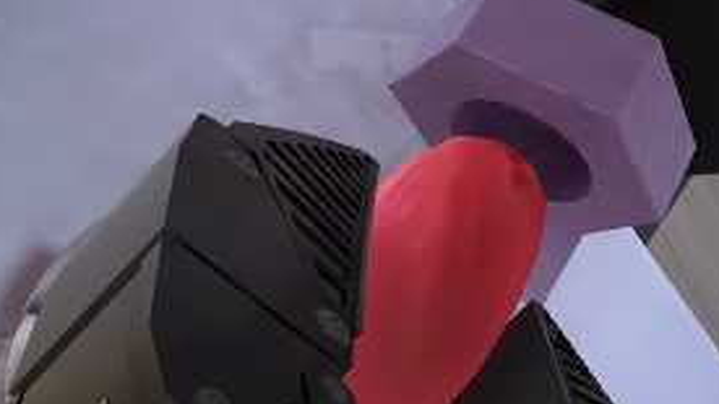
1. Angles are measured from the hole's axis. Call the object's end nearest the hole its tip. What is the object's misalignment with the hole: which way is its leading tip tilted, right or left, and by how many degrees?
Right, 6 degrees
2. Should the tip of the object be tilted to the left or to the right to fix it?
The tip should be tilted to the left.
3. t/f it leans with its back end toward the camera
false
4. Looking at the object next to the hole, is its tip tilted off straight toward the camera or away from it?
Its tip is tilted off toward the camera.
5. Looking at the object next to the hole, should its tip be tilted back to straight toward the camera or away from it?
Its tip should be tilted back away from the camera.
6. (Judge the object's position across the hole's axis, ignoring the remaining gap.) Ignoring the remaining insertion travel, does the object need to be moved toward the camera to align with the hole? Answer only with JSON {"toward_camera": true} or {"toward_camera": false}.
{"toward_camera": false}
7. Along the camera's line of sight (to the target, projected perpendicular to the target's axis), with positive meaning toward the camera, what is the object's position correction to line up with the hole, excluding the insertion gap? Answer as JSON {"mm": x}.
{"mm": -10}
